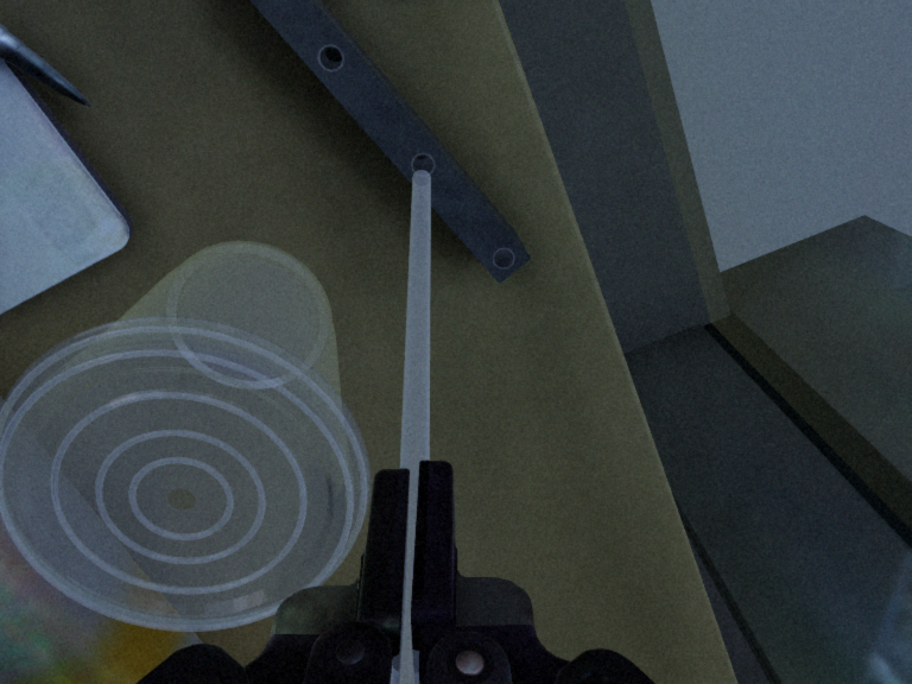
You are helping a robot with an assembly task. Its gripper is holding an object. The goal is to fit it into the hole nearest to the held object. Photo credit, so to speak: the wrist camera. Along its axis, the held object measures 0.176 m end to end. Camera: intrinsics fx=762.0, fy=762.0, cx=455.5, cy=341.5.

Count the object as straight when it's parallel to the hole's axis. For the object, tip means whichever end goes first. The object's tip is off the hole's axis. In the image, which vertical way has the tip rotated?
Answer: Up

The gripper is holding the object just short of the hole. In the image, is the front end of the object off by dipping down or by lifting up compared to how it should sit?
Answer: up

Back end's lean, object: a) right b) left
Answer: b

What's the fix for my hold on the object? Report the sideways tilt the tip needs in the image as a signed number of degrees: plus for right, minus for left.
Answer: -4°

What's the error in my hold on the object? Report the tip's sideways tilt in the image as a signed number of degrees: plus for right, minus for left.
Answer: 4°

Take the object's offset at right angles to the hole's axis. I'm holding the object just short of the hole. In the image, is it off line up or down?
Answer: down

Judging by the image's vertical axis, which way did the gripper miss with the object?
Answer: Down

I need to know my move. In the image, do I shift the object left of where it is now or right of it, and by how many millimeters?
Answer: Right of it, 0.7 mm

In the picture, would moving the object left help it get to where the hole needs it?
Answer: No

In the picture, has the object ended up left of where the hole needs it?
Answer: Yes
